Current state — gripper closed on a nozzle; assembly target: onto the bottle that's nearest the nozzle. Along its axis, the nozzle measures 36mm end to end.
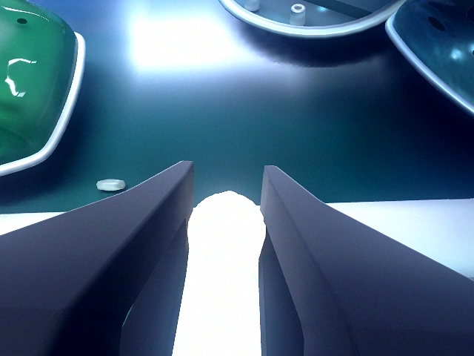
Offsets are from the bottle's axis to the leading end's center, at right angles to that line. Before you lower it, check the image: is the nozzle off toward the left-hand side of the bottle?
No
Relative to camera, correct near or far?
Near
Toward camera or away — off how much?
2 mm away from the camera.
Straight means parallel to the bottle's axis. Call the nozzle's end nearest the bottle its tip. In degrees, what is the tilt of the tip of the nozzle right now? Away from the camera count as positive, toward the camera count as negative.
+17°
